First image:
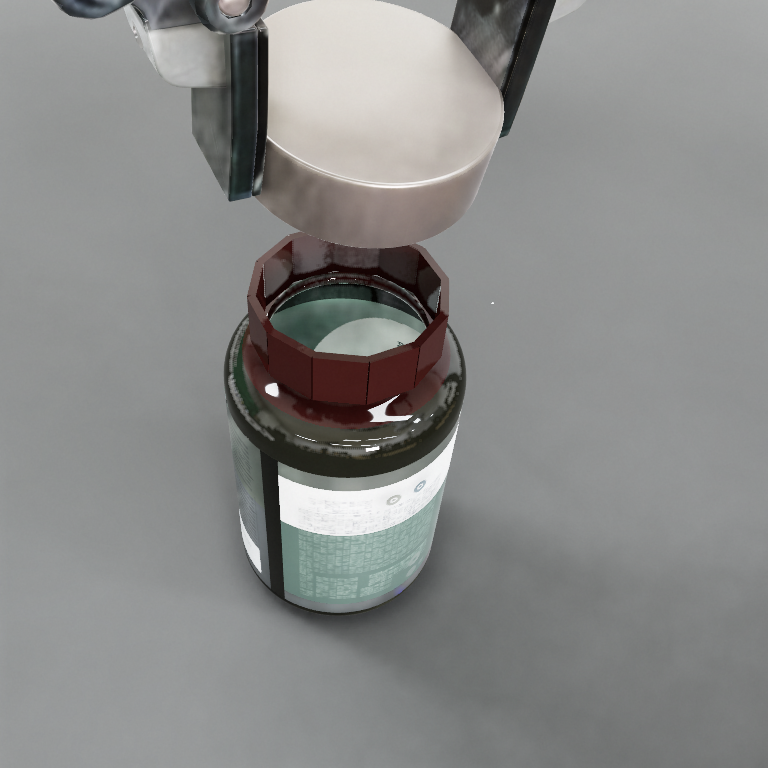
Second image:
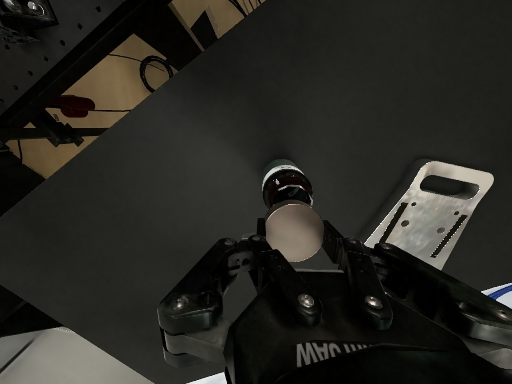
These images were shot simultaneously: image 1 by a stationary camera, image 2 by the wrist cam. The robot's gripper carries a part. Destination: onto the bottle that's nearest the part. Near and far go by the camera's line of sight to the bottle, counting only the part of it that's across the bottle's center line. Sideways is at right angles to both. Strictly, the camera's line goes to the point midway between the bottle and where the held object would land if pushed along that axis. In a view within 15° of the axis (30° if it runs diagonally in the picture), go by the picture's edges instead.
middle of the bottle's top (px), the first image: [350, 287]
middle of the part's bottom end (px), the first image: [359, 151]
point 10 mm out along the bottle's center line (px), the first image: [351, 254]
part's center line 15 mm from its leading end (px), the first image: [369, 95]
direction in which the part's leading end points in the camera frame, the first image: [-0.17, 0.50, 0.85]
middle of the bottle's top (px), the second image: [291, 204]
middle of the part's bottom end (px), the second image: [290, 226]
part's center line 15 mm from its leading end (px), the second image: [293, 232]
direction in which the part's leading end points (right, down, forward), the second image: [0.02, -0.18, 0.98]
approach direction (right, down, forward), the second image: [0.02, -0.37, 0.93]
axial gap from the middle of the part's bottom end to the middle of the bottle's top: 30.1 mm
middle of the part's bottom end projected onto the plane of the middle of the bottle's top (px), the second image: [285, 211]
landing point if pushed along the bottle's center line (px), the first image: [353, 257]
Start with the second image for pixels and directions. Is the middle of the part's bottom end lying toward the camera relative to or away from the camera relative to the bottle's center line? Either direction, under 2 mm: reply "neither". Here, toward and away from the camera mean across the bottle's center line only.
away
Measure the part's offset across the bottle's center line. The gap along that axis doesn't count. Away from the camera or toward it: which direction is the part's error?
Away from the camera.
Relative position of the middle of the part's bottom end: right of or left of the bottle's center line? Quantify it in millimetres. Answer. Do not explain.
left, 8.7 mm
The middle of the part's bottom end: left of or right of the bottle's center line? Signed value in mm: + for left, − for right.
8.7
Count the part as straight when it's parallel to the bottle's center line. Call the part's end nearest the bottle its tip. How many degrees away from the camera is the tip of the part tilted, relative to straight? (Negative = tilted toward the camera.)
11°
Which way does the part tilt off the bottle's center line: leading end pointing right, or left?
left
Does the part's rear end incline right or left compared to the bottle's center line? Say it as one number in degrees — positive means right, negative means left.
4
